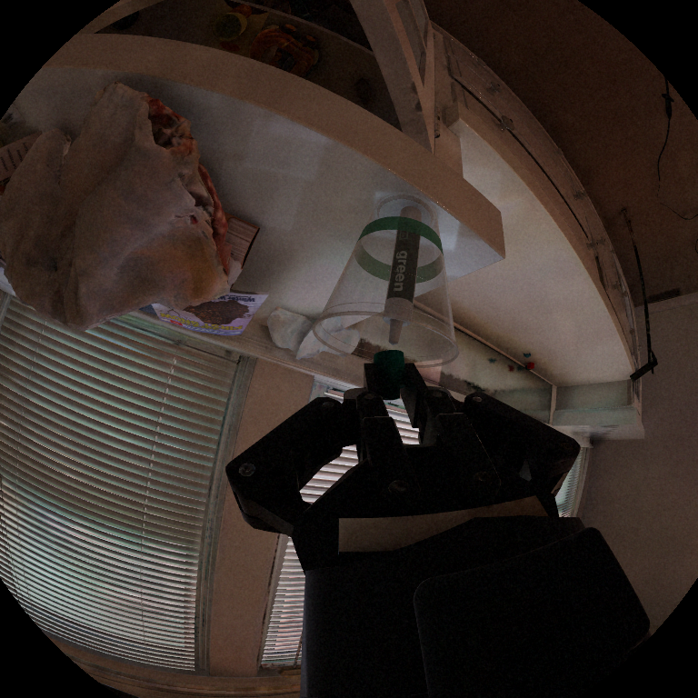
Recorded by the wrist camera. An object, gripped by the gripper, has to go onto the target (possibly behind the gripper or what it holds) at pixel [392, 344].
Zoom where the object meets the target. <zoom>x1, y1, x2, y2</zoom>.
<zoom>350, 310, 450, 410</zoom>
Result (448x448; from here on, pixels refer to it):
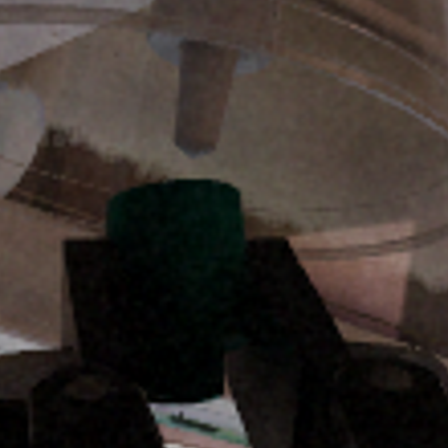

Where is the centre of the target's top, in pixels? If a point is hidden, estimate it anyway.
(193, 155)

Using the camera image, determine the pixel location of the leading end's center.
(172, 196)

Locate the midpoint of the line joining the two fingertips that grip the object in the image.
(170, 304)

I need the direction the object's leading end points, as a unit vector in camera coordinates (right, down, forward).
[-0.02, -0.95, 0.31]

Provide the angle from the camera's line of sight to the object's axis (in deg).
73

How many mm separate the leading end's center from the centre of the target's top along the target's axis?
6.2 mm

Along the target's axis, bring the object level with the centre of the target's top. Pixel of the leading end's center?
(179, 152)

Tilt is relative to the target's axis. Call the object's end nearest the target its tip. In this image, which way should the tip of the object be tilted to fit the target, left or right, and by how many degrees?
Right, 13 degrees

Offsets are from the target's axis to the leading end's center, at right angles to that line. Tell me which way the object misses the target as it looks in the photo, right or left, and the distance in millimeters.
Left, 1.8 millimeters

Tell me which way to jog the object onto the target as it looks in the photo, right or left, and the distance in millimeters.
Right, 1.8 millimeters
